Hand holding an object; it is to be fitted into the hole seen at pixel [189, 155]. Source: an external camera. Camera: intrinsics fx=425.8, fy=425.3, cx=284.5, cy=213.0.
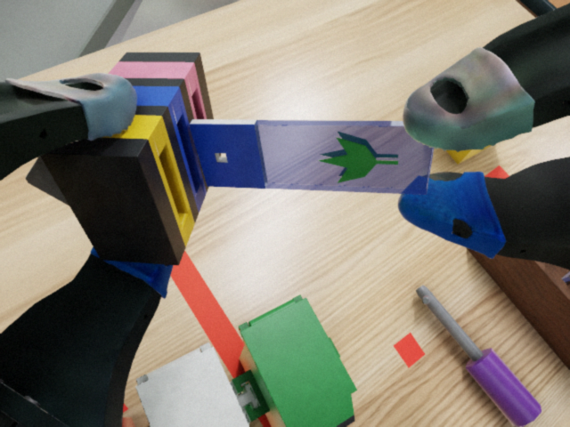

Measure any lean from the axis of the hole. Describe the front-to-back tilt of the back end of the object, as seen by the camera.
Leaning toward the camera
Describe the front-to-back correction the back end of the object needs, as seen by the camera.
Leaning away from the camera
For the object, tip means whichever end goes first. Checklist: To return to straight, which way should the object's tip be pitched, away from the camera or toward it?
The tip should be pitched 4° toward the camera.
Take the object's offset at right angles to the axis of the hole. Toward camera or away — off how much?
6 mm away from the camera.
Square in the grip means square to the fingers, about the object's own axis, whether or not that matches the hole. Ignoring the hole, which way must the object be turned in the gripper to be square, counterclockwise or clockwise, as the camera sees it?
It must be turned counterclockwise in the gripper.
